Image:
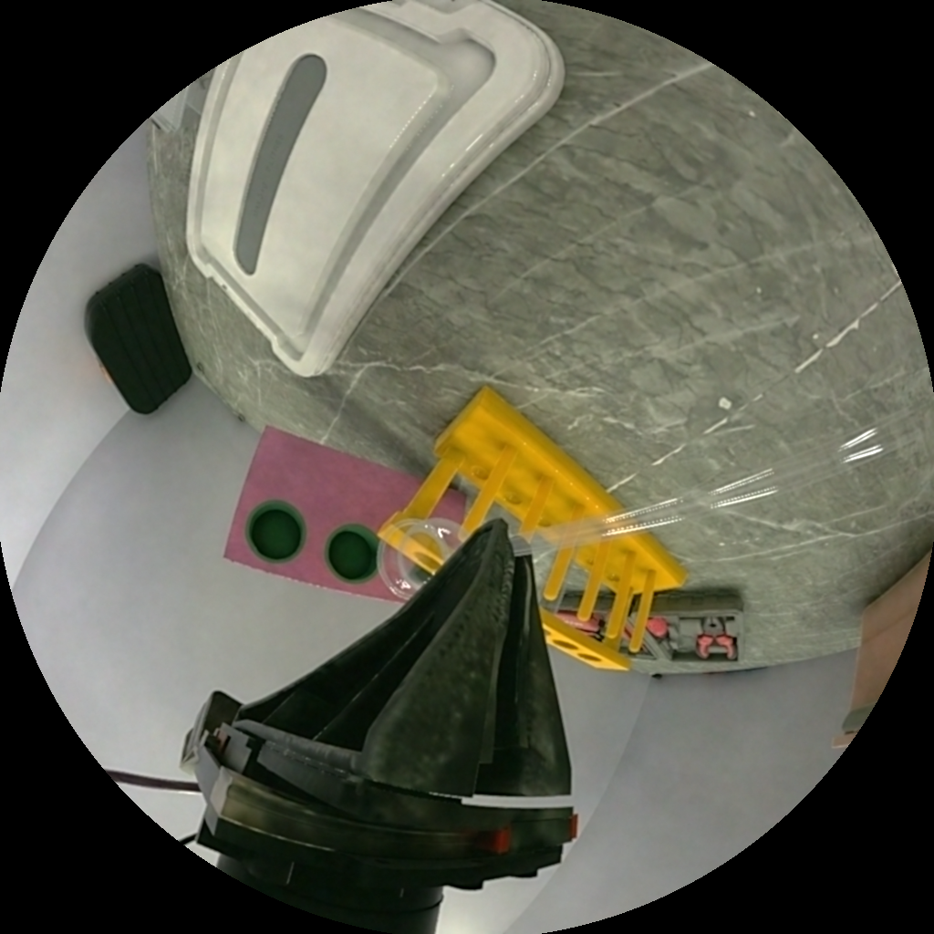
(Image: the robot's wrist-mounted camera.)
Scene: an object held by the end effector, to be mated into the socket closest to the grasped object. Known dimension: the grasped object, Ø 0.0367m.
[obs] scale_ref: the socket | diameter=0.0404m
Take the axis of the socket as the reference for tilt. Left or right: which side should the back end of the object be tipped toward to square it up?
Left
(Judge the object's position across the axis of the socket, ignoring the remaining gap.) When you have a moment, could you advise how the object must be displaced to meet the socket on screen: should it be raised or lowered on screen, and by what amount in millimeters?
Raised, 8 mm
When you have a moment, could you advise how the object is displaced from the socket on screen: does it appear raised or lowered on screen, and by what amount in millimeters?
Lowered, 8 mm
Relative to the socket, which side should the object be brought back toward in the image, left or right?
Left
